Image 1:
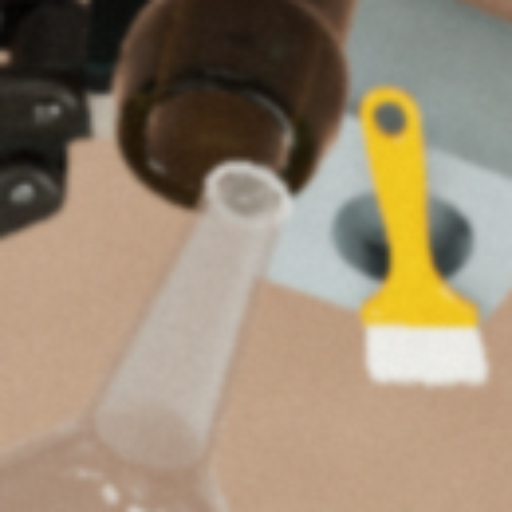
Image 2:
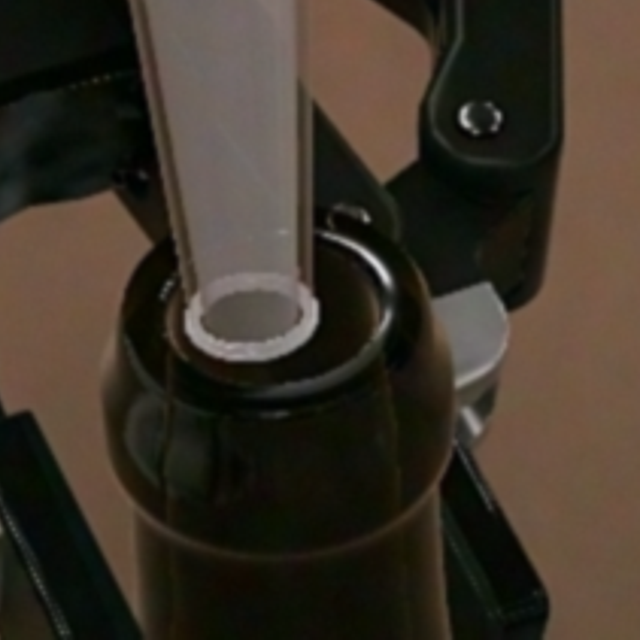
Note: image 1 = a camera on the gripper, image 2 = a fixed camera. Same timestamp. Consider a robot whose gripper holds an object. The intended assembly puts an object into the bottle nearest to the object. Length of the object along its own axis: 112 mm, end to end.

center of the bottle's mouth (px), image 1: (215, 147)
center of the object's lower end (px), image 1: (249, 192)
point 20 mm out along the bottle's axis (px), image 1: (186, 254)
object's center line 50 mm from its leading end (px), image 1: (127, 483)
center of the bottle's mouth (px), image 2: (272, 305)
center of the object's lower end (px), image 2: (252, 323)
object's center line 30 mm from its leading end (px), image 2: (225, 49)
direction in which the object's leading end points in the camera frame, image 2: [0.08, 0.83, 0.55]
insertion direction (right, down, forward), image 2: [0.04, 0.75, 0.66]
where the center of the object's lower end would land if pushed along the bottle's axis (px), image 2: (254, 355)
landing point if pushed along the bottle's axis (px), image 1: (254, 171)
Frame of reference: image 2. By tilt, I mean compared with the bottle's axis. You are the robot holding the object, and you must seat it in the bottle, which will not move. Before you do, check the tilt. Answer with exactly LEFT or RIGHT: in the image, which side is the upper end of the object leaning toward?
LEFT
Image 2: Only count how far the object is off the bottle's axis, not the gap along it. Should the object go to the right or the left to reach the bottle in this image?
The right
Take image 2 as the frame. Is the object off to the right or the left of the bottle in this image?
The left
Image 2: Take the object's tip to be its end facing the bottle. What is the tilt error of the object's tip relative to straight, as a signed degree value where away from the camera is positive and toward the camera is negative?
-7°
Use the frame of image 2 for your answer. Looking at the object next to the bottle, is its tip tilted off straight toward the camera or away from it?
Its tip is tilted off toward the camera.
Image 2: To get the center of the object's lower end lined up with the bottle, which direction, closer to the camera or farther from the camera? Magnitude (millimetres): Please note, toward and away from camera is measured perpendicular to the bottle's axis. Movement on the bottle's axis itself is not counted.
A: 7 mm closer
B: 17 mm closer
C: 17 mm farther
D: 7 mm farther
D
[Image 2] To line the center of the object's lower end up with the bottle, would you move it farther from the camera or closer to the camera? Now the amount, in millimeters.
farther, 7 mm
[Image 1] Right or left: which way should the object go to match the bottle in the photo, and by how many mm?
Left, 6 mm
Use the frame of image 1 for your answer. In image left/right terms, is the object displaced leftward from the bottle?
No
